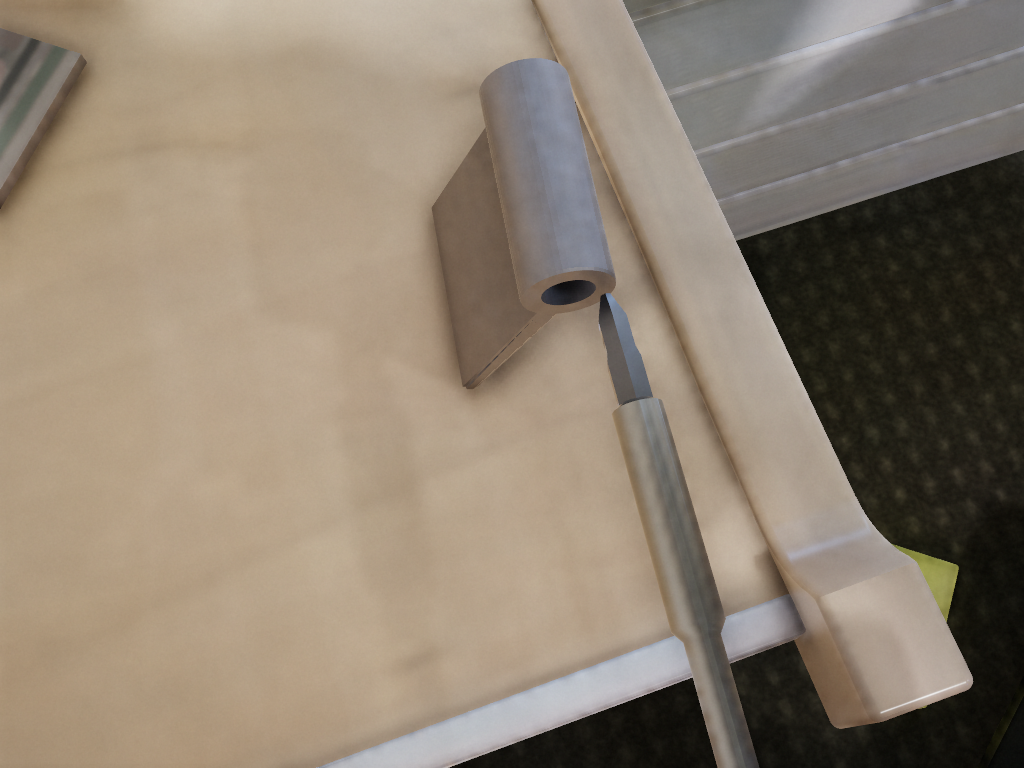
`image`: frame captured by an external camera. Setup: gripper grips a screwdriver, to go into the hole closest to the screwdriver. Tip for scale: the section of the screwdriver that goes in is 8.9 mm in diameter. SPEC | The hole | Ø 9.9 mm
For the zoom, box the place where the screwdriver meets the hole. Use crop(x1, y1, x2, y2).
crop(470, 240, 710, 480)
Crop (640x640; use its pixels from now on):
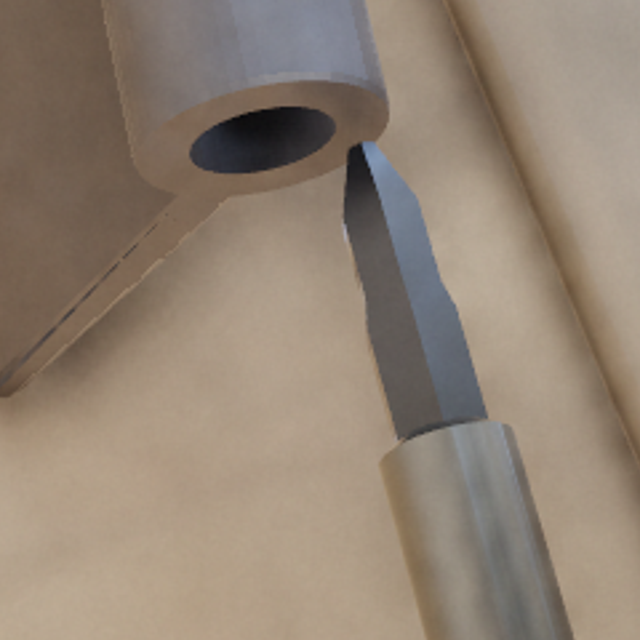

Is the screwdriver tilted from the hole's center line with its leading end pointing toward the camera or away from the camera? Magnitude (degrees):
0°

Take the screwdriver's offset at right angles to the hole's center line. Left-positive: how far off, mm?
-6.2 mm

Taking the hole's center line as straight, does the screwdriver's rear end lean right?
Yes

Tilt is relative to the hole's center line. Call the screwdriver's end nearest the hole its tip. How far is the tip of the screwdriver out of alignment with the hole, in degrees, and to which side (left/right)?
3 degrees, left

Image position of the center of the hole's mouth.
(262,141)

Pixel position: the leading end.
(361,148)

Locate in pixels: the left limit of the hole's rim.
(189,157)

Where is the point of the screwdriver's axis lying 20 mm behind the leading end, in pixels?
(439,425)

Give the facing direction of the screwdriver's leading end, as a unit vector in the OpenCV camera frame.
[-0.22, -0.91, 0.35]

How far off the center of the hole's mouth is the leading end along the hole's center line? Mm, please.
1.8 mm

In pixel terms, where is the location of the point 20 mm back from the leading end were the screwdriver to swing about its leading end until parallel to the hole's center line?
(425,429)

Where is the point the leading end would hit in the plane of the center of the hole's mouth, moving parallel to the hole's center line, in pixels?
(355,123)
